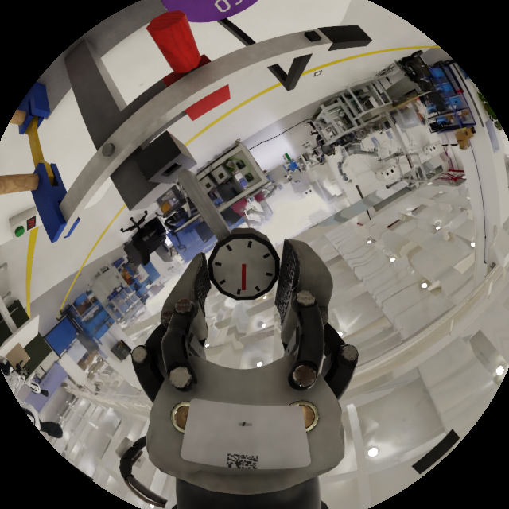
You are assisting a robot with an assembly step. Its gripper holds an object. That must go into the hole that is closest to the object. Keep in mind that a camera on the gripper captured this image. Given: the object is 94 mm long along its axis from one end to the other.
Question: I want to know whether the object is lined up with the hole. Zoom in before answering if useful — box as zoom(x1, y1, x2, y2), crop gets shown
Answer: zoom(110, 120, 220, 230)
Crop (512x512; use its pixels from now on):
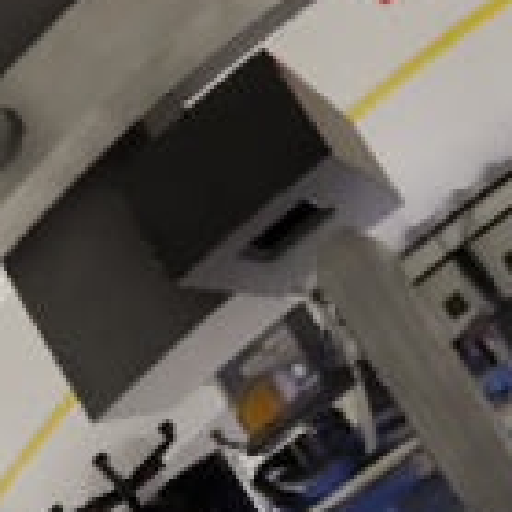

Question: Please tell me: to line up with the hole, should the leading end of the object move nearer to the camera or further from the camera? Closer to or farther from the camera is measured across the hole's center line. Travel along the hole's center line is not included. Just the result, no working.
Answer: further

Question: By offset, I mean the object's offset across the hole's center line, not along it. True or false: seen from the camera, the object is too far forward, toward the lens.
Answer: True

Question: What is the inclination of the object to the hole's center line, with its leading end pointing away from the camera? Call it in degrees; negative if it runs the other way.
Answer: 0

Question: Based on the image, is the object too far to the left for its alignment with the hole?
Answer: No

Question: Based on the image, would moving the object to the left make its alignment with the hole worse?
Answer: No
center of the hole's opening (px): (286, 232)
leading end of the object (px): (336, 237)
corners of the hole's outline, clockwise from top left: (237, 254), (305, 199), (332, 212), (270, 262)
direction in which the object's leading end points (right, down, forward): [-0.53, -0.80, -0.28]
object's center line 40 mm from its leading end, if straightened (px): (497, 477)
